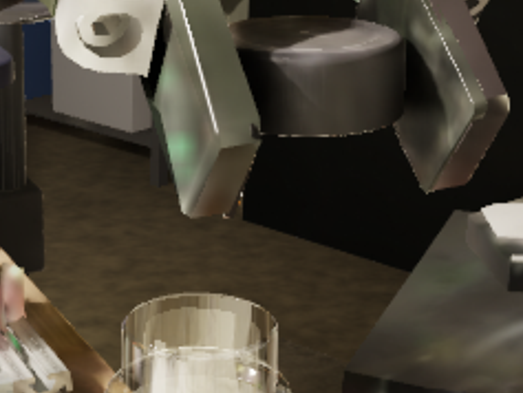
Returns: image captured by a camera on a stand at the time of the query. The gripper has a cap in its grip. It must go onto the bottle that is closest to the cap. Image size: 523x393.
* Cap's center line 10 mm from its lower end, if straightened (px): [306, 44]
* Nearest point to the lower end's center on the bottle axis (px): [203, 117]
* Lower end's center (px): [303, 109]
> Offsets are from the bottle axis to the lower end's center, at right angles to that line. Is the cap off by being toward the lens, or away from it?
Away from the lens, 6.6 mm.
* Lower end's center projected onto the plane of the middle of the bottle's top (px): [295, 307]
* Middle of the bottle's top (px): [200, 321]
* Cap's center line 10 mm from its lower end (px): [305, 44]
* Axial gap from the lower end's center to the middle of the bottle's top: 32.7 mm
